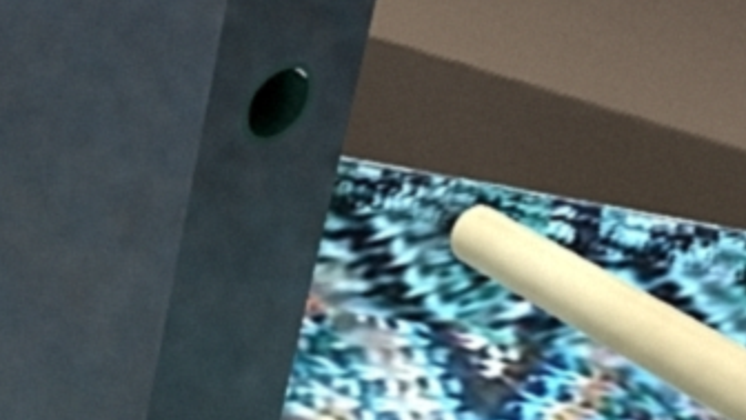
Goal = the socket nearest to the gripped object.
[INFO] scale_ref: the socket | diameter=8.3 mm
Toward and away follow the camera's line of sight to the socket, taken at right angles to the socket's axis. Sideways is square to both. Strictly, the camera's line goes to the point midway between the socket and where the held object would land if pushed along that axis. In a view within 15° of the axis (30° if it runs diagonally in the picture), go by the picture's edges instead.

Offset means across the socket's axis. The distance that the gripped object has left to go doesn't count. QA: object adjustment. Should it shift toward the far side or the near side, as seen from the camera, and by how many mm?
Far side, 1 mm
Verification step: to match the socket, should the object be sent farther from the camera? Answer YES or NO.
YES
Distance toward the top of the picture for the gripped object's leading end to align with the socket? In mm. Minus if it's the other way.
-1
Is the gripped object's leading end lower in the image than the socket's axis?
no
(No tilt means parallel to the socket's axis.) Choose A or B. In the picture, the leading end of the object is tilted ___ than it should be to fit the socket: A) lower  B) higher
A
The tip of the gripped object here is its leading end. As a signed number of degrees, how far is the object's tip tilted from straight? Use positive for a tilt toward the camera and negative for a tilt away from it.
-11°
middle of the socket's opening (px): (278, 103)
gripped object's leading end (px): (467, 229)
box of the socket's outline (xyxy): [248, 68, 308, 137]
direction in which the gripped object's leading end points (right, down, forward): [-0.58, -0.37, 0.72]
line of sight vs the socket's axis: 52°
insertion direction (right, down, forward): [-0.63, -0.51, 0.58]
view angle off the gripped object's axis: 47°
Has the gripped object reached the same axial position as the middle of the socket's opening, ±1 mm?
no
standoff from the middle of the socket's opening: 30 mm
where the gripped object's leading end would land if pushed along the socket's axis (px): (280, 87)
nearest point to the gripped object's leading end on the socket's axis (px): (465, 245)
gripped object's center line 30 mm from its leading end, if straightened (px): (685, 394)
